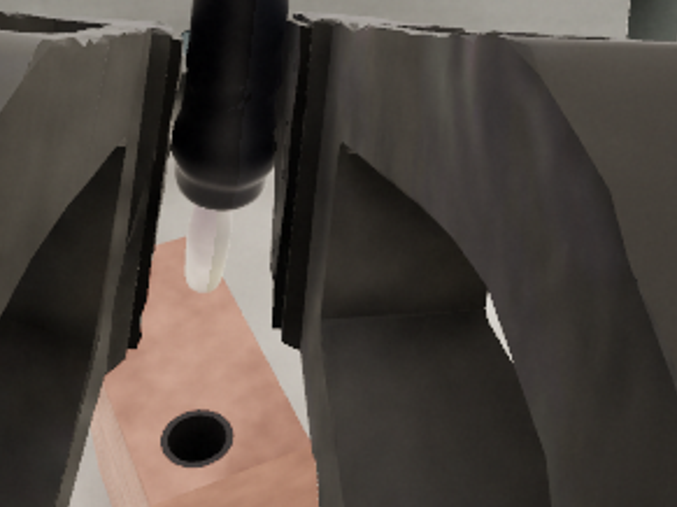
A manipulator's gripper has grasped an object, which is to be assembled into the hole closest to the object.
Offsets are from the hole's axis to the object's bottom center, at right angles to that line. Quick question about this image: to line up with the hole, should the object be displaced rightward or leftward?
It should be displaced leftward.
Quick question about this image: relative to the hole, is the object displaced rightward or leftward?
It's displaced rightward.
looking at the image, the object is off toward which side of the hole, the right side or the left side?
the right side
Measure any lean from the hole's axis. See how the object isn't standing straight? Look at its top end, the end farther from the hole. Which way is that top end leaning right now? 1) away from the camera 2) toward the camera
2
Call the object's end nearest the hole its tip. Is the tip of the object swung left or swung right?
It's swung left.
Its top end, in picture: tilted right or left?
right
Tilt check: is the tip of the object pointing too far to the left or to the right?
left
